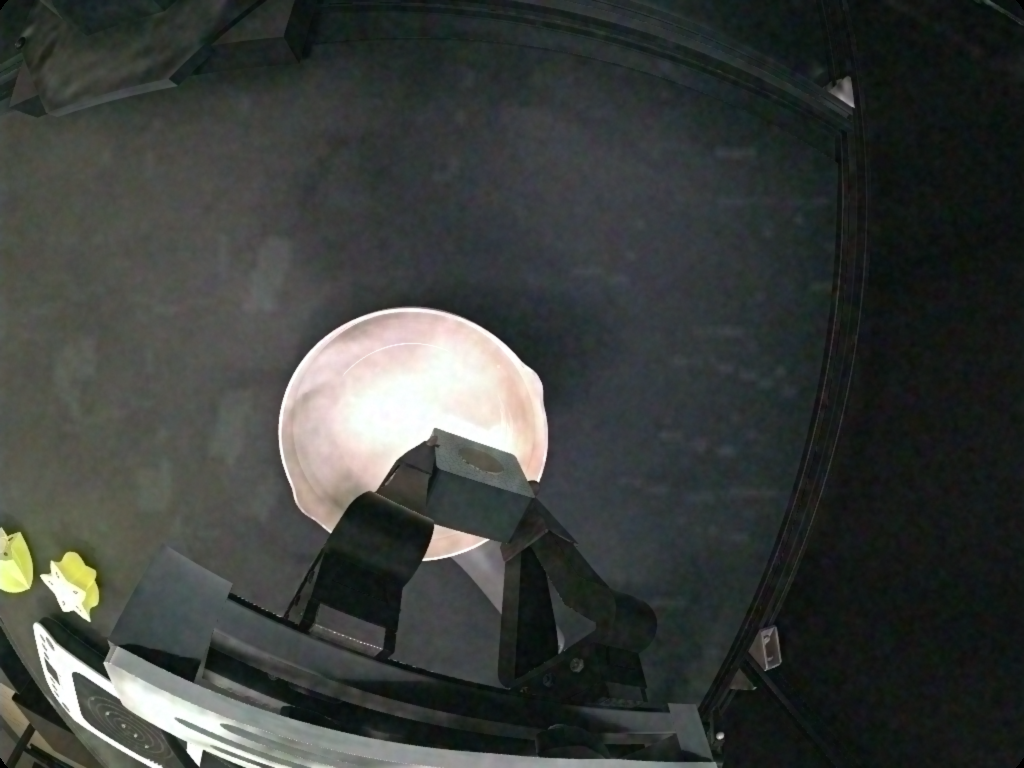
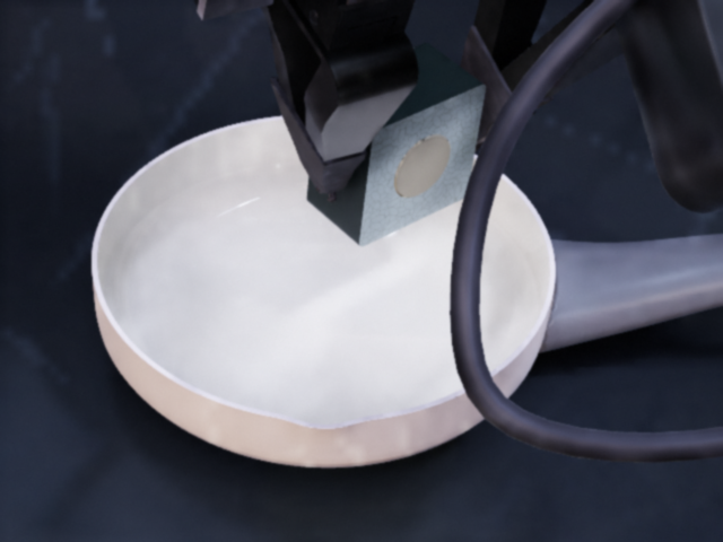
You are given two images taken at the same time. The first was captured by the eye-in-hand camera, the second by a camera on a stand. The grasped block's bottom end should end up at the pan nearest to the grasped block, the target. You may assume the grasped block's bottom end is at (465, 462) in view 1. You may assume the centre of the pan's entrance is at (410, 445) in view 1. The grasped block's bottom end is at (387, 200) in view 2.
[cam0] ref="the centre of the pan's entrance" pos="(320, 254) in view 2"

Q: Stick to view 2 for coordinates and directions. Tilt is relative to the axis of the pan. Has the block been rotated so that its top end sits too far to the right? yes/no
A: yes
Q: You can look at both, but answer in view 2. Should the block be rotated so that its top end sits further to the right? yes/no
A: no
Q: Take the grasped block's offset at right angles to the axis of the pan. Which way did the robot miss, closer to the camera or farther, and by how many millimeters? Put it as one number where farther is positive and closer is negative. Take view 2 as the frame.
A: +17.8 mm
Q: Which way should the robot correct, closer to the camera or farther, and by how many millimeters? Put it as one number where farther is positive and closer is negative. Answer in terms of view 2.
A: -17.8 mm
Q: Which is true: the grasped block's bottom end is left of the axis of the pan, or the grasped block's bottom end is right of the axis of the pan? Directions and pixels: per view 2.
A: right
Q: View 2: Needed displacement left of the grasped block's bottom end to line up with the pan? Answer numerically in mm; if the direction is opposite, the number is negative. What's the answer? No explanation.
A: 16.1
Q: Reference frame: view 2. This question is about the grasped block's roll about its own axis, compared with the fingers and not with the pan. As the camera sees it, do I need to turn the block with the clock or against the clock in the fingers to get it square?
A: with
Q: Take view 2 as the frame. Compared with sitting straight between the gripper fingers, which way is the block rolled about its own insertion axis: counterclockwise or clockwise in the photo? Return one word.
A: counterclockwise
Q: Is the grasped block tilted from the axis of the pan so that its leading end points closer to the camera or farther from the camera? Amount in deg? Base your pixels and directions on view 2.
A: 1 degree farther
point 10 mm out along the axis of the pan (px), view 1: (409, 454)
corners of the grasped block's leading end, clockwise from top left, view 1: (433, 426), (515, 454), (495, 495), (415, 470)
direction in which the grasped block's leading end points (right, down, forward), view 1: [-0.19, -0.27, 0.94]
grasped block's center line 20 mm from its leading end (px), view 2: (395, 138)
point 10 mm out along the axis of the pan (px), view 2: (321, 223)
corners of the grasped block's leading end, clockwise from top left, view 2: (306, 203), (414, 155), (466, 197), (358, 249)
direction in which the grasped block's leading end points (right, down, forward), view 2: [-0.10, 0.74, 0.66]
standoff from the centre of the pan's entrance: 4.2 mm
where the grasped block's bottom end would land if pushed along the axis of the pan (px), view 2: (386, 213)
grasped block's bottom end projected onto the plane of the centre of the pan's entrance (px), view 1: (464, 459)
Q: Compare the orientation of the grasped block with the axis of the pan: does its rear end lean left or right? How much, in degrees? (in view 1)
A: 1 degree right
